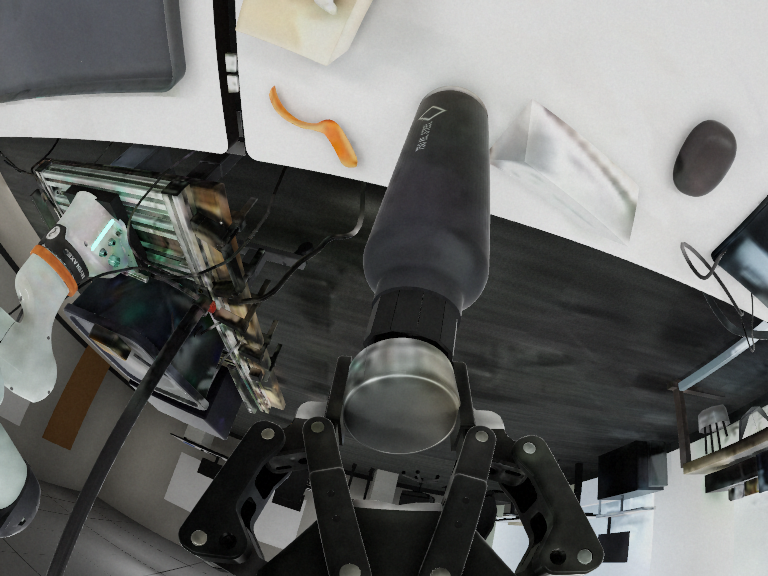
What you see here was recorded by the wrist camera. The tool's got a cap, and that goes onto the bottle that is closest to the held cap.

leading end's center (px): (400, 382)
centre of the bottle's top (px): (407, 354)
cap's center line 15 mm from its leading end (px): (401, 404)
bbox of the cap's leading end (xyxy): [346, 337, 454, 420]
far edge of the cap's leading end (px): (396, 420)
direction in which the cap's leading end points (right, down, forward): [0.02, -0.41, 0.91]
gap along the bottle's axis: 14.0 mm
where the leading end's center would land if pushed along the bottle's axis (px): (406, 356)

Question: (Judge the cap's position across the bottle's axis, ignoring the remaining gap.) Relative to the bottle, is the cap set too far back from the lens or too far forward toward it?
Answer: Too far back from the lens, 2.2 mm.

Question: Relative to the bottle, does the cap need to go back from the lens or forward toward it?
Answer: Forward toward the lens, 2.2 mm.

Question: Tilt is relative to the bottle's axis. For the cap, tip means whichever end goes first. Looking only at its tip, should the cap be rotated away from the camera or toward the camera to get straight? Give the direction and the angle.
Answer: Toward the camera, 28°

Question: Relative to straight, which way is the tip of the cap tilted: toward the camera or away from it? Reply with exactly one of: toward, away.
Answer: away

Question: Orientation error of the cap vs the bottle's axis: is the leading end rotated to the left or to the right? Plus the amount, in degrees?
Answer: 9° left

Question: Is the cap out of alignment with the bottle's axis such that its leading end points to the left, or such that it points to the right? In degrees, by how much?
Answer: 9° left
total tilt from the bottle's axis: 30°
